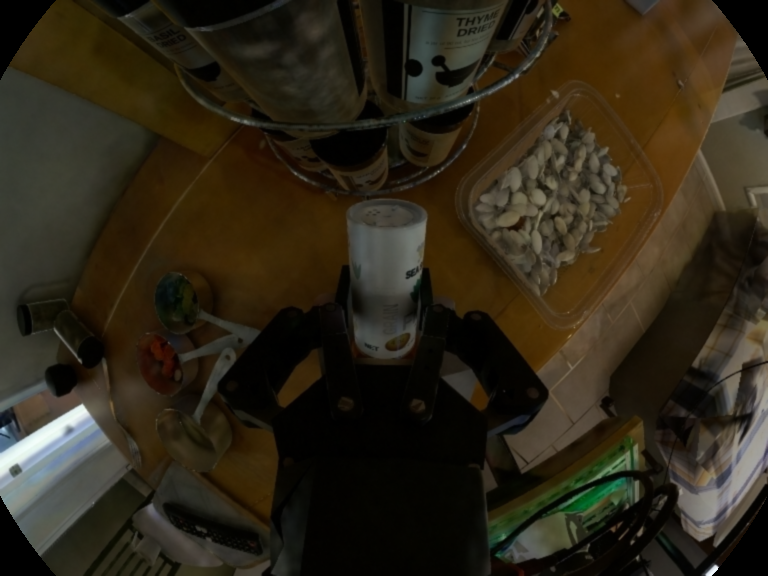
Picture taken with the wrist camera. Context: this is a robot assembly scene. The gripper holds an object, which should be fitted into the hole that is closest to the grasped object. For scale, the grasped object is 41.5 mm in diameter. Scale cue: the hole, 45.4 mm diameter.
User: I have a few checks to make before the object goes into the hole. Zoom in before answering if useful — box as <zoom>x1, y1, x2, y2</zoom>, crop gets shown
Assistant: <zoom>210, 150, 500, 440</zoom>
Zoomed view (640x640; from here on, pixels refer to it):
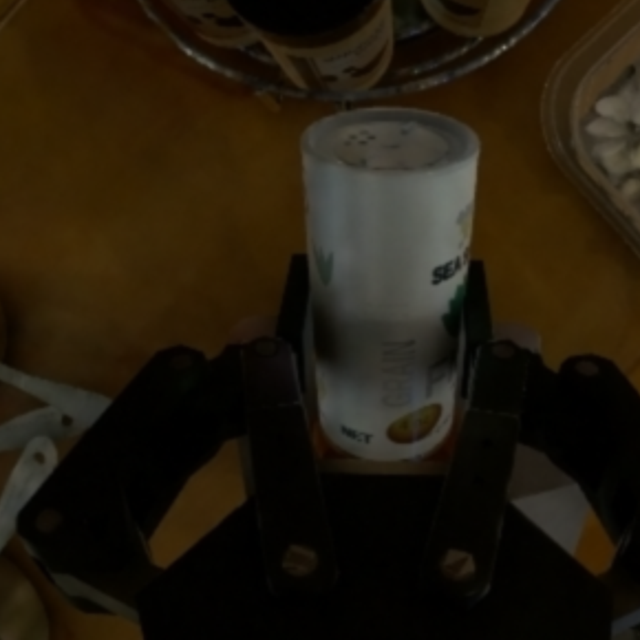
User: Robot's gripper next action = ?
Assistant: Swing the object's back end 4 deg to the far side, pivoting on its leading end. Shift the object 5.2 mm to the near side. Then slide it straight in.
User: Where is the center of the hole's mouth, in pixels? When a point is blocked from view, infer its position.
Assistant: (387, 431)
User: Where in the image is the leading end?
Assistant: (386, 416)
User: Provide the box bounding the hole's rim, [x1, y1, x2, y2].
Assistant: [313, 384, 462, 487]
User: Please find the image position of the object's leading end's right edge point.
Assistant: (453, 417)
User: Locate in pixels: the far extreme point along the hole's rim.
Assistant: (388, 384)
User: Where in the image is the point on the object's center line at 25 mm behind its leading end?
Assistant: (386, 355)
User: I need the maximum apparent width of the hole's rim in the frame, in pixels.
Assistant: 149
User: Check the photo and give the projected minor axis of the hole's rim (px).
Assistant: 102
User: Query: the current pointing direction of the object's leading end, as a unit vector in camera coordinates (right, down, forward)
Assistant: [-0.01, 0.81, 0.59]
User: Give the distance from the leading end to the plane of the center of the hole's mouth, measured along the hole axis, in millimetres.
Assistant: 1.6
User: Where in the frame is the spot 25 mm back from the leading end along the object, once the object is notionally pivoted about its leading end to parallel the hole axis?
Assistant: (386, 351)
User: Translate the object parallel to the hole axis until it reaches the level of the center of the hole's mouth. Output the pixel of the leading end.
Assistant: (385, 420)
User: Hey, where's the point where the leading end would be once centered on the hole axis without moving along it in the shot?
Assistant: (387, 427)
